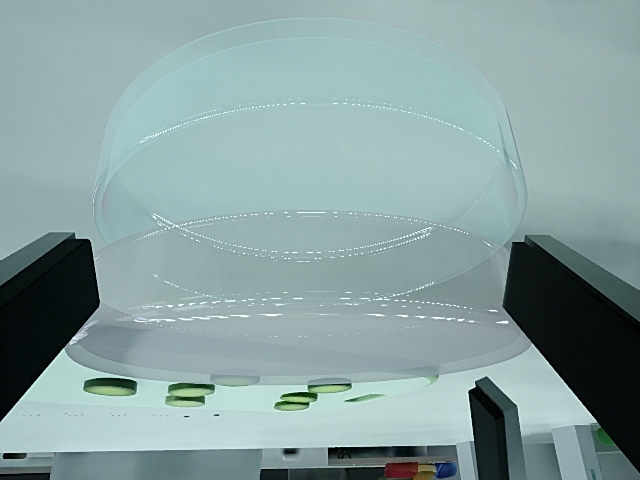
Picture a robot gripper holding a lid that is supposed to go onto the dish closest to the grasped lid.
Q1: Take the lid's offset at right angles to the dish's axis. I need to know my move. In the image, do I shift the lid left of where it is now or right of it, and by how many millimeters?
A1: Right of it, 2.8 mm
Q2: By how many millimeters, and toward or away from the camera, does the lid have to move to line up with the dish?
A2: 13.4 mm toward the camera.
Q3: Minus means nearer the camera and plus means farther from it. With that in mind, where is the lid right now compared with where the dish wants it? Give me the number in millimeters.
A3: +13.4 mm
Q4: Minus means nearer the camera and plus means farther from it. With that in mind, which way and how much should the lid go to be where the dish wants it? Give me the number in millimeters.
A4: -13.4 mm
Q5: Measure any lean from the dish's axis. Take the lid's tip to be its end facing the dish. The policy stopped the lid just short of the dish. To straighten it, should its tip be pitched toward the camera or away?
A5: Its tip should be pitched away from the camera.
